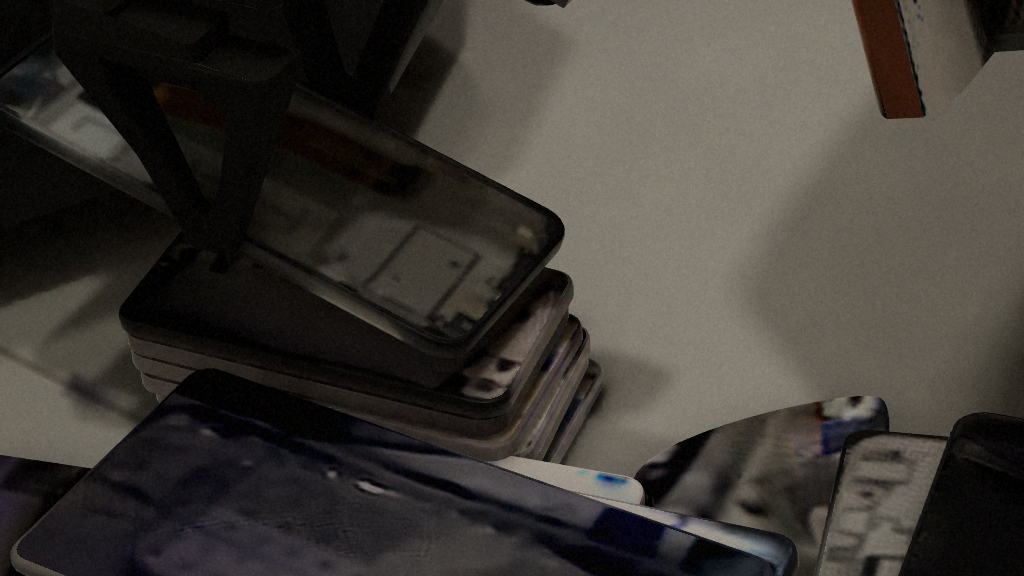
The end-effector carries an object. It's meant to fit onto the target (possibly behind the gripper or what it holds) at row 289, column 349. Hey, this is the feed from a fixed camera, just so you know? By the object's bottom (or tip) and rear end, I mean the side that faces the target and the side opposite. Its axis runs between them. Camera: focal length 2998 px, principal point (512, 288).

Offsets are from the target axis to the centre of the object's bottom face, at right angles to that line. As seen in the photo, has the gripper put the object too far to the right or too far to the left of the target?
It has put it too far to the left.
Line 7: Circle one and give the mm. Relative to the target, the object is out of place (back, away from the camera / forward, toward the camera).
Back, away from the camera, 10.3 mm
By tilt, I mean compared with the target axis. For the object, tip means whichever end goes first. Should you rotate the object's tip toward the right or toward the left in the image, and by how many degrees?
Toward the right, 16°
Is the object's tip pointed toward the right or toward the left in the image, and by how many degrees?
Toward the left, 16°
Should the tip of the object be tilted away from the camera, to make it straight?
No
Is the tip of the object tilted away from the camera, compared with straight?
Yes
